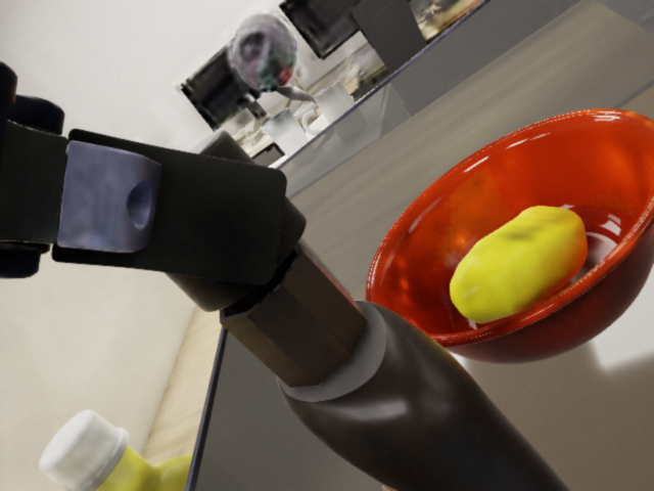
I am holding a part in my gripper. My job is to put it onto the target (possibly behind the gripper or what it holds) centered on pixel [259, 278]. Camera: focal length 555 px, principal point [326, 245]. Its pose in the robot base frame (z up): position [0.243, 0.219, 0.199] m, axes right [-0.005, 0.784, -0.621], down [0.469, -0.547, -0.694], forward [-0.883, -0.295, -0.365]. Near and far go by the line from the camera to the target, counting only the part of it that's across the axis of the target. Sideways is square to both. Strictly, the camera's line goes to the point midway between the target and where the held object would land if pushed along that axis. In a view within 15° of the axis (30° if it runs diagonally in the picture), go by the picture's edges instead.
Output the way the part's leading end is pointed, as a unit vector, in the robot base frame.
[0.03, -0.01, -1.00]
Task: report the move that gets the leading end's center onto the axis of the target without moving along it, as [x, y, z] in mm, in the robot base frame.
[3.1, -0.3, 0.0]
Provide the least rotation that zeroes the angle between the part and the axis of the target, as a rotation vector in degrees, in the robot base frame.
[1, 2, 0]
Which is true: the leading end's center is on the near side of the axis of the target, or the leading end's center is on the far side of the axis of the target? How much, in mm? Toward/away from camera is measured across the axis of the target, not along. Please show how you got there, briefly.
Leading end at [253, 262], target at [259, 278]
Gap along the axis ≈ 2.6 mm
Pushed straight on, it lands at [261, 270]
Its miss has a component of 3.9 px to the far side
Scale that way ≈ 1.46 px/mm
Offset = 3.9 / 1.46 = 2.7 mm
=> Far side, 2.7 mm
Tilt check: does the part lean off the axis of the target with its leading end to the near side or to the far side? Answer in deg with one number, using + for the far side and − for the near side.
-1
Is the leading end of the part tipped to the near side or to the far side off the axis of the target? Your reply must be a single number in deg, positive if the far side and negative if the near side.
-1
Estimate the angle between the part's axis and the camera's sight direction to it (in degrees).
74°
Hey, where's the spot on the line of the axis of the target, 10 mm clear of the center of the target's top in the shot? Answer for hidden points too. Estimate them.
[228, 246]
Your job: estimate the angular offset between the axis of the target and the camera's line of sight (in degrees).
71°
